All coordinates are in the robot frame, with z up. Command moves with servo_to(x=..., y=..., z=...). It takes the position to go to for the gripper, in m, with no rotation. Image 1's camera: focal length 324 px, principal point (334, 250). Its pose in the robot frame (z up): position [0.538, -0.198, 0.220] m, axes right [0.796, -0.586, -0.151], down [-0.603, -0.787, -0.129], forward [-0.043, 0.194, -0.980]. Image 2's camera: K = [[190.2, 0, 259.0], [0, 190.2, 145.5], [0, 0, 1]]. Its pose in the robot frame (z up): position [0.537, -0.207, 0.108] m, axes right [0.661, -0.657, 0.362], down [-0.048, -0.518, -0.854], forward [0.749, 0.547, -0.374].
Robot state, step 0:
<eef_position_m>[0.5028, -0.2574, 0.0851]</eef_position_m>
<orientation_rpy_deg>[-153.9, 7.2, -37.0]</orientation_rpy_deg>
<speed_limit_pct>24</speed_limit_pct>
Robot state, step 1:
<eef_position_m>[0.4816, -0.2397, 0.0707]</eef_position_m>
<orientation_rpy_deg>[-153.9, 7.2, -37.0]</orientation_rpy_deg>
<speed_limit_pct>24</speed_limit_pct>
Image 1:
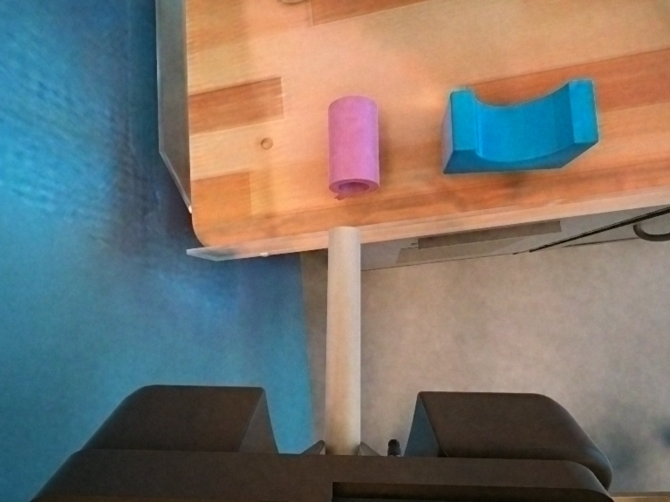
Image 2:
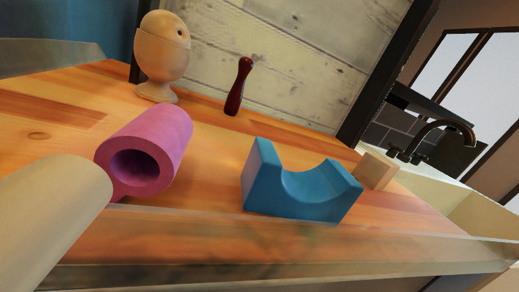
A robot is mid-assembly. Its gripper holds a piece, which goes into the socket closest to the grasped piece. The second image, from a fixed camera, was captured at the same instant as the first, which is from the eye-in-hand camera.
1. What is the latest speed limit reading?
24%

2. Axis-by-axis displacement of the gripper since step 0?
[-0.0212, 0.0177, -0.0144]

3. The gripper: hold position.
servo_to(x=0.4816, y=-0.2397, z=0.0707)
